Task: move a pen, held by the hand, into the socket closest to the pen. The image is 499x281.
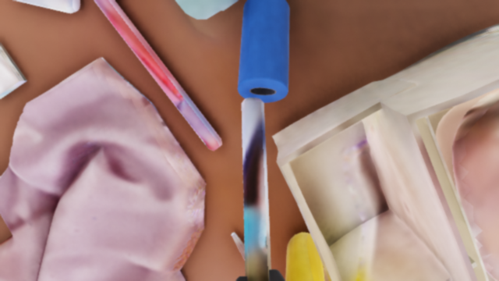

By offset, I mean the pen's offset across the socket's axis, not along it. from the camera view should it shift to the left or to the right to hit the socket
to the right
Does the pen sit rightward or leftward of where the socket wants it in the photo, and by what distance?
Leftward, 4 mm
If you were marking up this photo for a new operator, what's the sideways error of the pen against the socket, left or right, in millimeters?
Left, 4 mm
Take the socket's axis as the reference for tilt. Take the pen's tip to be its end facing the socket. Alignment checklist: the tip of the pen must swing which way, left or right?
right
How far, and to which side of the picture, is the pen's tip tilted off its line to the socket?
4° to the left
